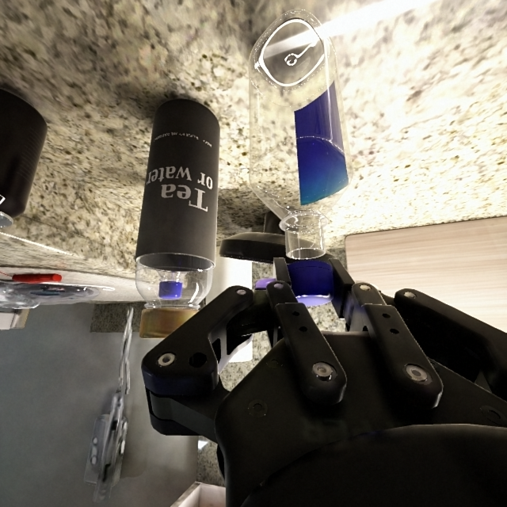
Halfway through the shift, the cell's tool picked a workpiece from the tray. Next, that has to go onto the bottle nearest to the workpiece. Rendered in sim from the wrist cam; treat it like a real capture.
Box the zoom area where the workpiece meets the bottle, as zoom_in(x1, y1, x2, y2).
zoom_in(270, 230, 370, 330)
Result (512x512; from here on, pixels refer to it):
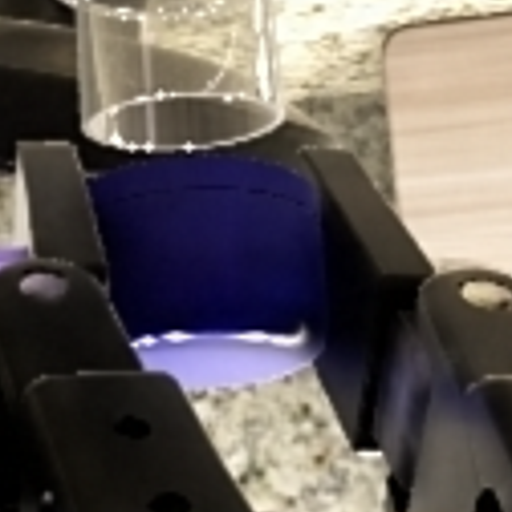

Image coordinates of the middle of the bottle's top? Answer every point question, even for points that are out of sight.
(182, 122)

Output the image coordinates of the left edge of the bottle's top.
(80, 129)

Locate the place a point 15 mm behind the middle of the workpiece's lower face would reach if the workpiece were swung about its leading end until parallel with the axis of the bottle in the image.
(199, 326)

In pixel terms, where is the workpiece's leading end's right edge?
(317, 197)

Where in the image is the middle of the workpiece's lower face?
(190, 204)

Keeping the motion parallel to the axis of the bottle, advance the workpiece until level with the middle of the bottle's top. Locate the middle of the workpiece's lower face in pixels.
(183, 118)

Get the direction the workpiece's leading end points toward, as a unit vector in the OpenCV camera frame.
[0.02, -0.90, 0.44]

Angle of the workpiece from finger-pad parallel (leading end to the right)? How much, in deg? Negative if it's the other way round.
0.1

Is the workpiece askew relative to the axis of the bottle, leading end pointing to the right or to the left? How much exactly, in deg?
0.0°

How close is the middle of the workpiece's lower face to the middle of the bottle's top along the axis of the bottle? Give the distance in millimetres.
11 mm

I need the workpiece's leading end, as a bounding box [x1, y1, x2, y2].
[67, 154, 317, 247]

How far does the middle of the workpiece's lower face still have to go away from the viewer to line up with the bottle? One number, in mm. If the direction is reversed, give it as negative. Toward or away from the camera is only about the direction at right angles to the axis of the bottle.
2

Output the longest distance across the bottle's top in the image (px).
206 px

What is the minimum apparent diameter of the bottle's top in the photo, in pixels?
58 px

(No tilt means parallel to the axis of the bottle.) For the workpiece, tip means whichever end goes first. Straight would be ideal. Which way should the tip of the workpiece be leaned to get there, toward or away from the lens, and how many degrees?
Toward the lens, 9.0°

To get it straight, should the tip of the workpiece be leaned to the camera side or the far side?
Lean it 9.0° to the camera side.

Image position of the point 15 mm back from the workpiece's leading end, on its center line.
(199, 322)

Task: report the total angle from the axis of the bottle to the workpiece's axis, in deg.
9.0°
